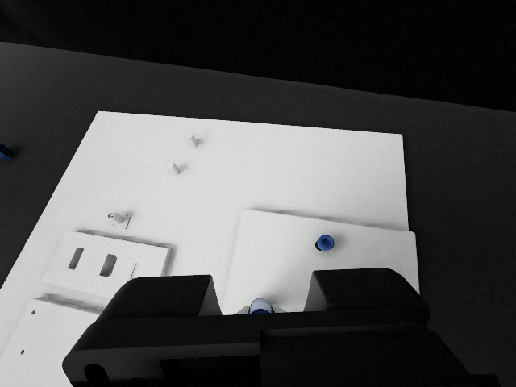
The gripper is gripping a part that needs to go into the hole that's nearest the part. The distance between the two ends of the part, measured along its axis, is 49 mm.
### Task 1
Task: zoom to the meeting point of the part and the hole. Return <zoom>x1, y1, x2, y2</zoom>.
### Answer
<zoom>210, 260, 310, 360</zoom>
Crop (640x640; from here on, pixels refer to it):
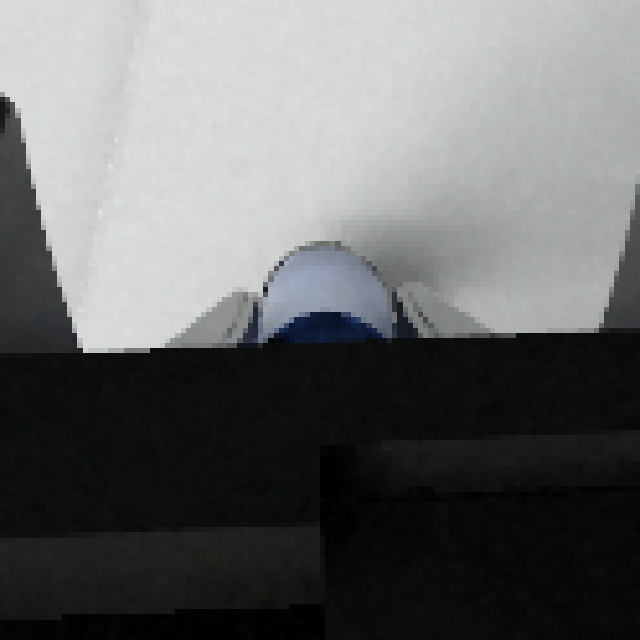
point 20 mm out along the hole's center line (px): [307, 336]
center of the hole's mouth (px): [324, 314]
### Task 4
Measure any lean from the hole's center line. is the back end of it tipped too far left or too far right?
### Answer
right
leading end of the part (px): [327, 315]
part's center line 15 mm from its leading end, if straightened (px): [315, 331]
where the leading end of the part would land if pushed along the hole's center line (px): [328, 313]
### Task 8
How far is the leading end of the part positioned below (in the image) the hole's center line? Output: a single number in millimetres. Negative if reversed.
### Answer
-0.1
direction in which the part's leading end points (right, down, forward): [0.01, 0.33, 0.94]
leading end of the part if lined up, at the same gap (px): [323, 316]
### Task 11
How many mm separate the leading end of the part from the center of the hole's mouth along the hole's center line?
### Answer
Hard to tell from nearly end-on: probably 0 to 5 mm. A look from the side would settle it.
